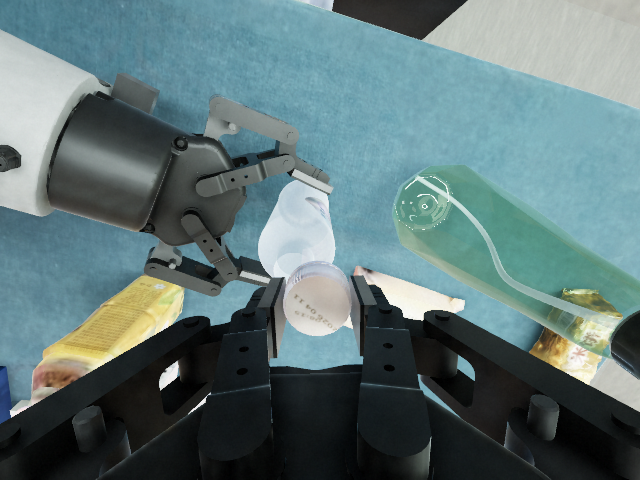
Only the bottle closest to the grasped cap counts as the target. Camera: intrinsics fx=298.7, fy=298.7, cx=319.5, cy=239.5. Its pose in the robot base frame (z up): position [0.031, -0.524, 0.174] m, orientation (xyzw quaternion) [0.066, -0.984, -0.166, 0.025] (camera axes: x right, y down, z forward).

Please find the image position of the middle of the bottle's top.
[293, 271]
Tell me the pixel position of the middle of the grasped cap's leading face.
[317, 291]
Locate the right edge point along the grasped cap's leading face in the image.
[349, 292]
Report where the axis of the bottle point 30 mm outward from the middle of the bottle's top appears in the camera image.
[290, 295]
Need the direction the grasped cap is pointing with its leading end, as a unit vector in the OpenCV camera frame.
[-0.01, -0.21, 0.98]
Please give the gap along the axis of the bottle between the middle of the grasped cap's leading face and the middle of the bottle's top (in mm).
32.9
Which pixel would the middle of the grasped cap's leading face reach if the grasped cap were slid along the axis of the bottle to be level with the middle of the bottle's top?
[316, 265]
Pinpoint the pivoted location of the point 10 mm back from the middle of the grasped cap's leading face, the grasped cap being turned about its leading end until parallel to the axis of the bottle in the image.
[318, 301]
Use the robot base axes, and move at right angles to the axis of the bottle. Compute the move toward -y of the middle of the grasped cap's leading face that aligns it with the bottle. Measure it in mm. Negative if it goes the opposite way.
-6.0
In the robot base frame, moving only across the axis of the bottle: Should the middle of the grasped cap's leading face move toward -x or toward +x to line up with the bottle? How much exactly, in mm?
13.6 mm +x
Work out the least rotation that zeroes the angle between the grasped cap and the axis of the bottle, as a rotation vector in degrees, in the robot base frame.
[-7, -2, 0]
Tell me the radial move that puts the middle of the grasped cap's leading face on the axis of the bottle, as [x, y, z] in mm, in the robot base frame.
[13.6, 6.0, 0.0]
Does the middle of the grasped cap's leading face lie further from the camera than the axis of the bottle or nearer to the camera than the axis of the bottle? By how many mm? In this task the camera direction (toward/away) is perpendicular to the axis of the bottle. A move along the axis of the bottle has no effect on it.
4.9 mm nearer
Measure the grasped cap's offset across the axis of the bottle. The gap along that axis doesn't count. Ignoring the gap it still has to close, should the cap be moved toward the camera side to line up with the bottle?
No
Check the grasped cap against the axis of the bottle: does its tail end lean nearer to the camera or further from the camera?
nearer
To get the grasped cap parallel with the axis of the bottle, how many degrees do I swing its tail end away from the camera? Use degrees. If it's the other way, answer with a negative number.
6.9
